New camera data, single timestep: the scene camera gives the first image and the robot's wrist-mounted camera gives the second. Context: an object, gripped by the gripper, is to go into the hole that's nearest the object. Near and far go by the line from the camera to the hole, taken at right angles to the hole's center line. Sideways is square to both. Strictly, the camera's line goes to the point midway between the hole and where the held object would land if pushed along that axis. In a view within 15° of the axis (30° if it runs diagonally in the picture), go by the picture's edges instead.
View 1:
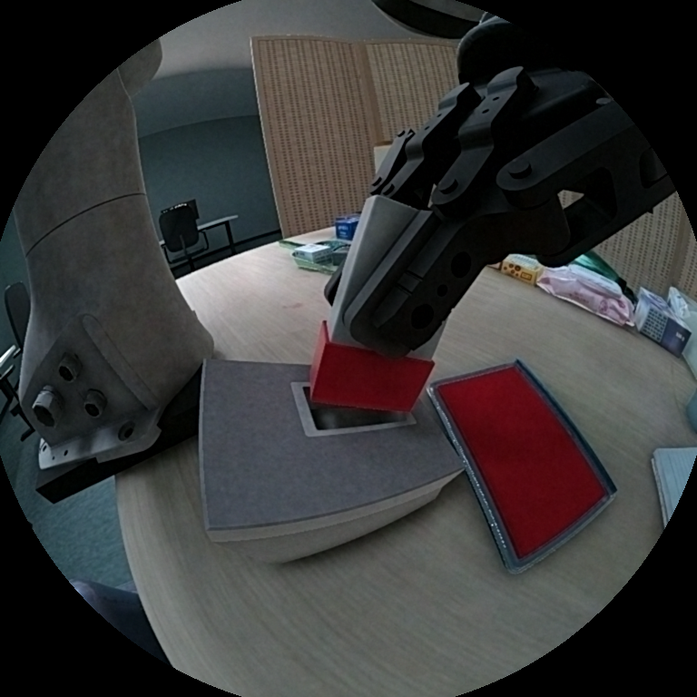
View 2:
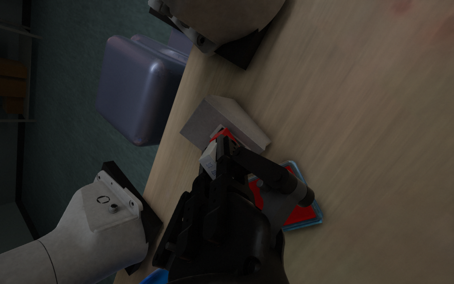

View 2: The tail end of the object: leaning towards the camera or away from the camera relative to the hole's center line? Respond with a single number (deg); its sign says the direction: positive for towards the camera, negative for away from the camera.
+8
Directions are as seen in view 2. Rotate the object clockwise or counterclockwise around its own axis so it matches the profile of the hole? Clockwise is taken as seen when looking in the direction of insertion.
Counterclockwise
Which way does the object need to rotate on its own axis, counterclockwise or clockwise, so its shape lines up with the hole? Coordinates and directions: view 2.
Counterclockwise
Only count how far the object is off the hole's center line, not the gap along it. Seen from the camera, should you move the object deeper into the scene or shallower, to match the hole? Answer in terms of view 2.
Deeper
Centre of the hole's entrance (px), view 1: (357,405)
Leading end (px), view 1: (359,392)
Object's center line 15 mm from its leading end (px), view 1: (372,358)
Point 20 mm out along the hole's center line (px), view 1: (379,366)
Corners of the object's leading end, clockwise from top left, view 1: (309,371), (397,384), (411,412), (310,401)
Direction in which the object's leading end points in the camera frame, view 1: [-0.27, 0.86, 0.43]
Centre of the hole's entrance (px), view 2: (229,143)
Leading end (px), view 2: (229,143)
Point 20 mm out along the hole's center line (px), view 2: (225,151)
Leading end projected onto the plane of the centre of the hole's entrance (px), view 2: (230,141)
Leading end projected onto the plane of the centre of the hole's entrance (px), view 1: (354,401)
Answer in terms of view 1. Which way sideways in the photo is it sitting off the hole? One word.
left
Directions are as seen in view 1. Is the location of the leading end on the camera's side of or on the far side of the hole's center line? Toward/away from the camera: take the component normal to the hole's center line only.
Far side
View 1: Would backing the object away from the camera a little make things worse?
Yes
